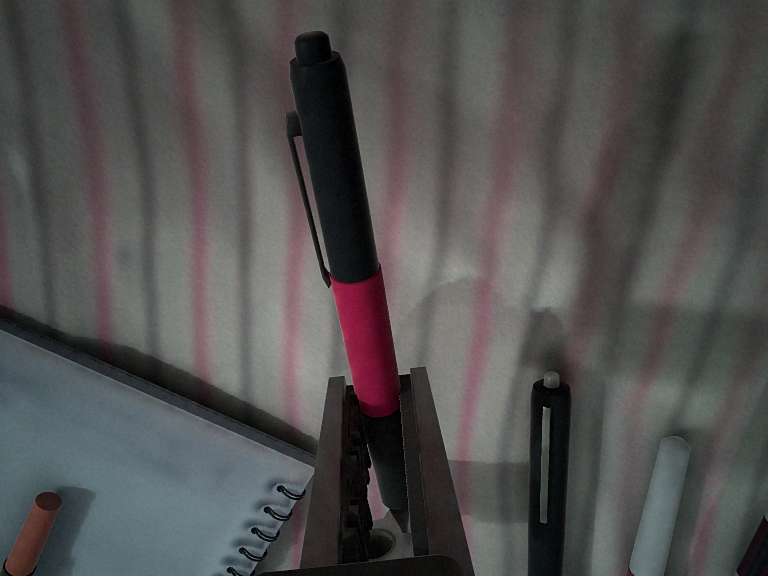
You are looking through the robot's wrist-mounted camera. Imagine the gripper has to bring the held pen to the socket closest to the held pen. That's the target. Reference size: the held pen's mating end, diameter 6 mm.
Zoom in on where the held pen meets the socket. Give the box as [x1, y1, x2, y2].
[330, 416, 490, 576]
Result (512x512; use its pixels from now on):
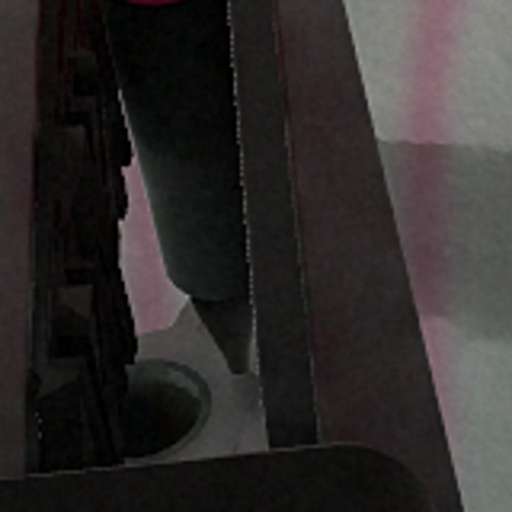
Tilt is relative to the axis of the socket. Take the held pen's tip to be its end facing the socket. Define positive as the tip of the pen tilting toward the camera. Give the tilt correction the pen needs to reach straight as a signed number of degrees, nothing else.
15.9
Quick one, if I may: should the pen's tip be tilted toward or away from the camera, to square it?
Toward
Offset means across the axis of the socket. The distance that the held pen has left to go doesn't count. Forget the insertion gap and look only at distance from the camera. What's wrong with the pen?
Too far from the camera.
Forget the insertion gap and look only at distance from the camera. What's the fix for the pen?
Move it toward the camera.
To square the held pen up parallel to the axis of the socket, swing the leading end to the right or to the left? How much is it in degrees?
0.0 degrees
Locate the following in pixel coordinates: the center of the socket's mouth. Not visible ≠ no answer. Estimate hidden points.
[139, 411]
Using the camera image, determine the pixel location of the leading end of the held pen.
[238, 364]
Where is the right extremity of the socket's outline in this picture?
[200, 396]
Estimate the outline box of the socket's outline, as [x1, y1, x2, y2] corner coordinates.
[77, 366, 201, 459]
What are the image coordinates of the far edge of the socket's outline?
[131, 368]
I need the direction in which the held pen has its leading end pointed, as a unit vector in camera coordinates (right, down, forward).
[0.13, 0.80, 0.58]
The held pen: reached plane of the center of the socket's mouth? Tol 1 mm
Yes
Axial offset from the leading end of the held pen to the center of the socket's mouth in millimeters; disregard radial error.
0.7 mm
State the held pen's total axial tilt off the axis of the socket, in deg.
15.9 degrees
